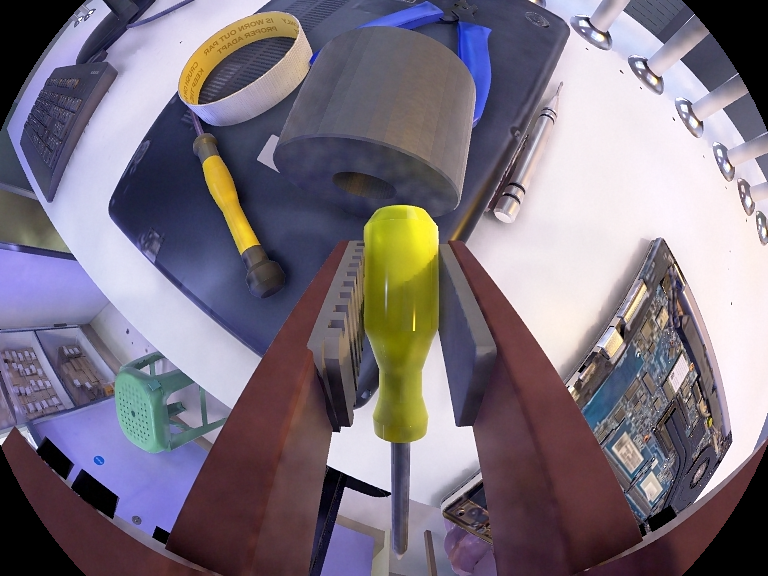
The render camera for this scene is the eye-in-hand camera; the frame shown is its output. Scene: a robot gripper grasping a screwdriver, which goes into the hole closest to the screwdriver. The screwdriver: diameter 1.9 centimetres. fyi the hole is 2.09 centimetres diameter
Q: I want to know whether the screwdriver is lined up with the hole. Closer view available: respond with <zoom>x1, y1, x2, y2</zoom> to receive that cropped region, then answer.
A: <zoom>220, 70, 660, 510</zoom>
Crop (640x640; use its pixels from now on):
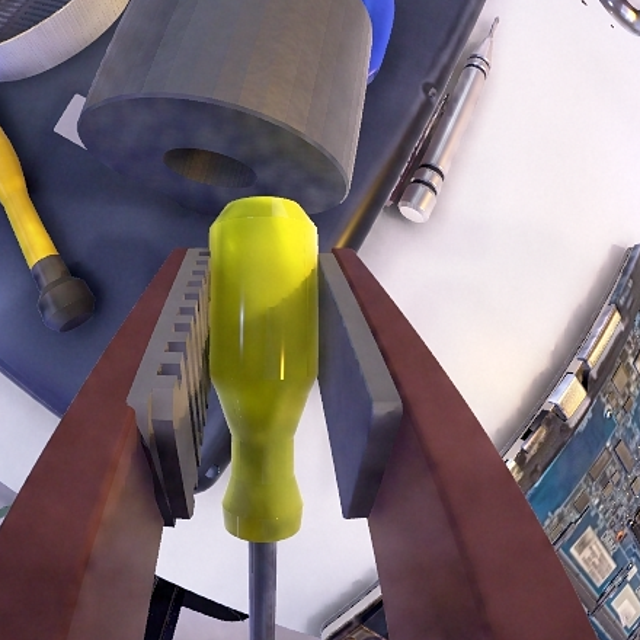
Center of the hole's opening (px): x=209, y=169
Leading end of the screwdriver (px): x=262, y=207
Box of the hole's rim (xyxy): [162, 148, 257, 188]
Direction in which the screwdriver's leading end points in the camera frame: [0.00, -1.00, 0.04]
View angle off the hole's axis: 70.1 degrees
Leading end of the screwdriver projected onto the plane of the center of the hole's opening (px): x=273, y=159
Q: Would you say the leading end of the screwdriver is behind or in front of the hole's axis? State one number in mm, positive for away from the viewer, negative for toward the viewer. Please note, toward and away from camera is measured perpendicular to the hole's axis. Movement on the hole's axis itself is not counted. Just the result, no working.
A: -13.9
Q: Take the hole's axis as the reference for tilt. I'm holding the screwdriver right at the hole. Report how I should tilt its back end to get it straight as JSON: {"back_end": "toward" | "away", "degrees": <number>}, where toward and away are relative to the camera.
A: {"back_end": "away", "degrees": 2.2}
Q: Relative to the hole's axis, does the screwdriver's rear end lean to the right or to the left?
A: Right
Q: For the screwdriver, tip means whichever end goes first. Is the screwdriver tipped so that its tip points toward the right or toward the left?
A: Its tip points toward the left.
